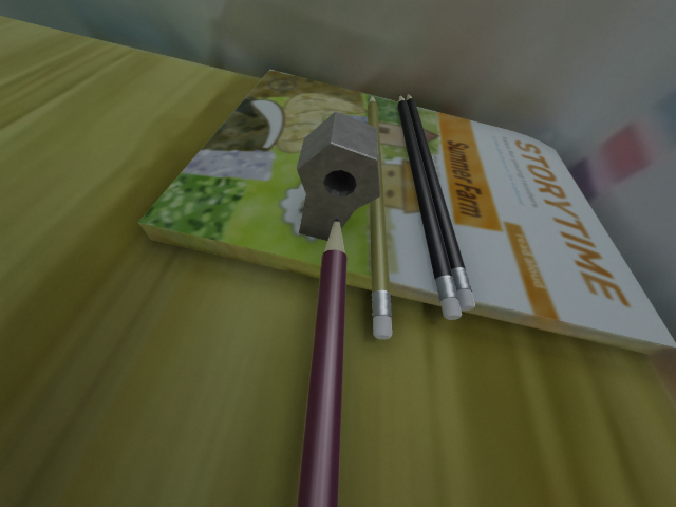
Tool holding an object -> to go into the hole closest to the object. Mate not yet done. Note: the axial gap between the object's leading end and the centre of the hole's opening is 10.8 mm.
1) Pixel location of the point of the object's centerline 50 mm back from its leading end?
[326, 380]
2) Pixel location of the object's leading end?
[337, 214]
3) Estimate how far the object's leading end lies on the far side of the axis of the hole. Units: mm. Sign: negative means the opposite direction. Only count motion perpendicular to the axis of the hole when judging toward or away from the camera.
3.7
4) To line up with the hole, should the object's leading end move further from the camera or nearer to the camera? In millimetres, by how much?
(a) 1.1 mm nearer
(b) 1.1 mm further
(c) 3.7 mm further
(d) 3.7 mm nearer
d
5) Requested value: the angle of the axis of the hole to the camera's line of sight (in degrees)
40 deg
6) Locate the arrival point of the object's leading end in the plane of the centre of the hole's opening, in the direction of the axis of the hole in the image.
[339, 192]
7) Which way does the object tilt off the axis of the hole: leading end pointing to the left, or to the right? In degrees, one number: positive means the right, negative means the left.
-1
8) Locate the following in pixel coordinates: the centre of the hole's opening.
[339, 184]
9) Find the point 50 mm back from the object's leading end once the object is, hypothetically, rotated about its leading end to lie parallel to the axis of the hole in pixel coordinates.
[321, 380]
